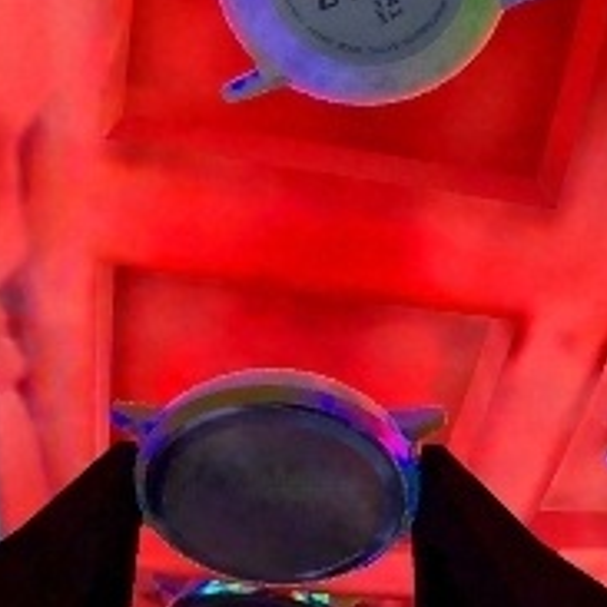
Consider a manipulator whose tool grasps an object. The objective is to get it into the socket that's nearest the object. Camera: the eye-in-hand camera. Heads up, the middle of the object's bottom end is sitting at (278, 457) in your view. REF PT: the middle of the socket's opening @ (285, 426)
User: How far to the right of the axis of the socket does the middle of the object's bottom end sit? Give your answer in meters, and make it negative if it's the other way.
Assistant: -0.0007

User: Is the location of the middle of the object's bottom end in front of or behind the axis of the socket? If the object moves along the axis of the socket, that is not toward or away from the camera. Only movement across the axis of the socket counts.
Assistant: in front

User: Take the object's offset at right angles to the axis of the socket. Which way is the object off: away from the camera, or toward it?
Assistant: toward

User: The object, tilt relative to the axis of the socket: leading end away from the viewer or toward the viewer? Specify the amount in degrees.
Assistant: 1 degree away
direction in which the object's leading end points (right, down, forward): [0.03, -0.40, 0.91]
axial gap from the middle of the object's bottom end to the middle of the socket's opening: 0.0125 m
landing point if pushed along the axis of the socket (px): (282, 407)
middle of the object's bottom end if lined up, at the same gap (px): (282, 476)
